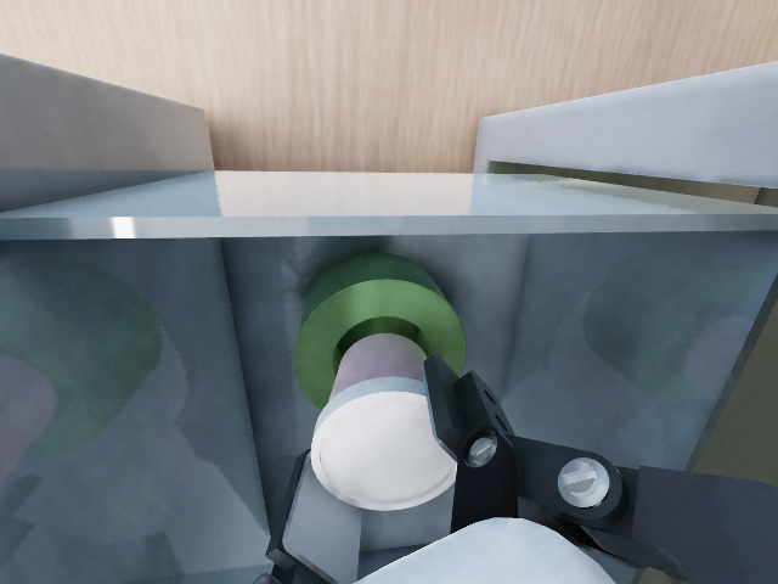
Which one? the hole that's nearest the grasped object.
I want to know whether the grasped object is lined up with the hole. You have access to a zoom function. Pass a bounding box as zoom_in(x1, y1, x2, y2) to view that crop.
zoom_in(200, 240, 460, 500)
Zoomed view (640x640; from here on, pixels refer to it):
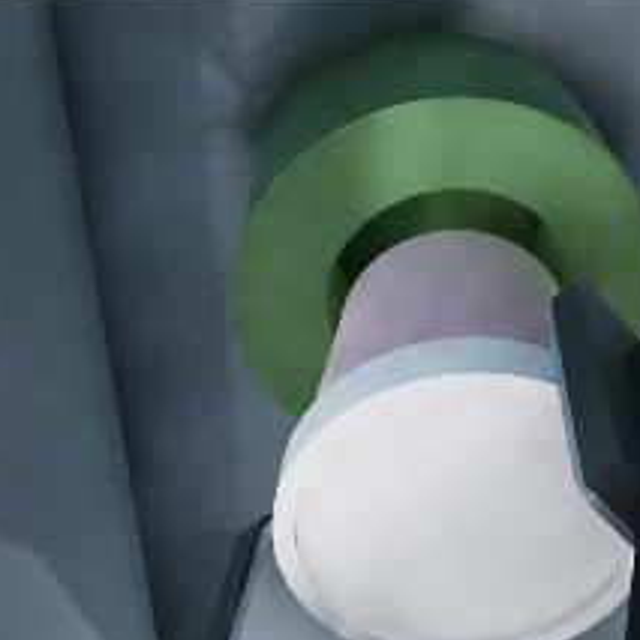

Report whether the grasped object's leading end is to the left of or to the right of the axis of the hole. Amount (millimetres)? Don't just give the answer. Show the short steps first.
Leading end at (454, 327), hole at (451, 298)
Gap along the axis ≈ 7.1 mm
Pushed straight in, it lands at (450, 307)
Its miss has a component of 2.4 px to the left
Scale that way ≈ 4.89 px/mm
Offset = 2.4 / 4.89 = 0.5 mm
So: left, 0.5 mm

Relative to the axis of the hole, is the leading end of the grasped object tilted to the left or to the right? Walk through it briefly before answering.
Leading end at (454, 327)
50 mm back along its center line: (469, 531)
If it were straight, that would be at (495, 532)
The difference has a component of 25.9 px to the left
At about 6.95 px/mm, that's 25.9 / 6.95 = 3.7 mm
Its rear end leans asin(3.7 / 50) = 4° that way, so its leading end points to the right
So: right

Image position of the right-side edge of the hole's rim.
(570, 272)

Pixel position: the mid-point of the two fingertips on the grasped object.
(469, 465)

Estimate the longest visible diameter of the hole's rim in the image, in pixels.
247 px

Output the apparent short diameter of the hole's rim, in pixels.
206 px

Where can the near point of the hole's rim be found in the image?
(429, 191)

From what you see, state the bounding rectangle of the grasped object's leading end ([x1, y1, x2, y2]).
[342, 229, 565, 416]

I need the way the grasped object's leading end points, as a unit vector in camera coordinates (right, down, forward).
[-0.05, -0.38, 0.93]
